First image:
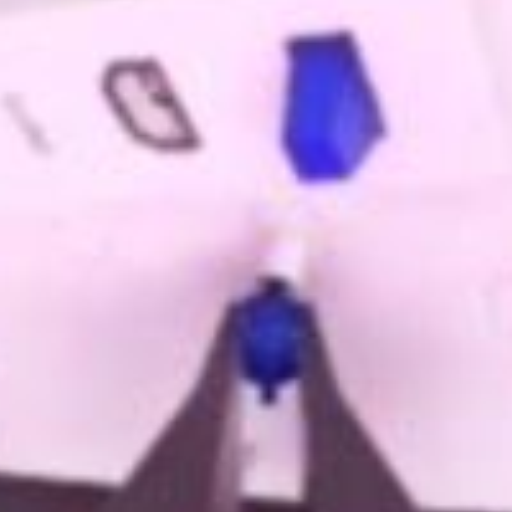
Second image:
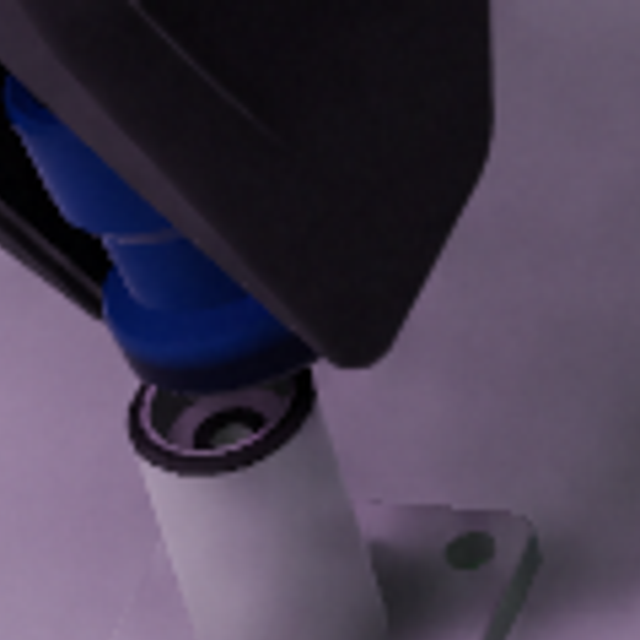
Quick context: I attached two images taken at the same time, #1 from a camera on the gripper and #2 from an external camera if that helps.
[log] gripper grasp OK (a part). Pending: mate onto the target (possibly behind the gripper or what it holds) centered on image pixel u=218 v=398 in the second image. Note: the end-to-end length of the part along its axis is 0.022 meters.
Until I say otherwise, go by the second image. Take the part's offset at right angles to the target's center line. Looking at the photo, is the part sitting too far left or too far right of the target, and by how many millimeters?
Too far right, 3.5 mm
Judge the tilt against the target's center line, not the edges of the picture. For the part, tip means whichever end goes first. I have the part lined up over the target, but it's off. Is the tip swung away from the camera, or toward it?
Toward the camera.
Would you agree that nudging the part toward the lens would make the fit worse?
No
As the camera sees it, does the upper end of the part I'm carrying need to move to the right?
Yes
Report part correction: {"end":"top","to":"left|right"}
{"end":"top","to":"right"}
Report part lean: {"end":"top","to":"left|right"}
{"end":"top","to":"left"}
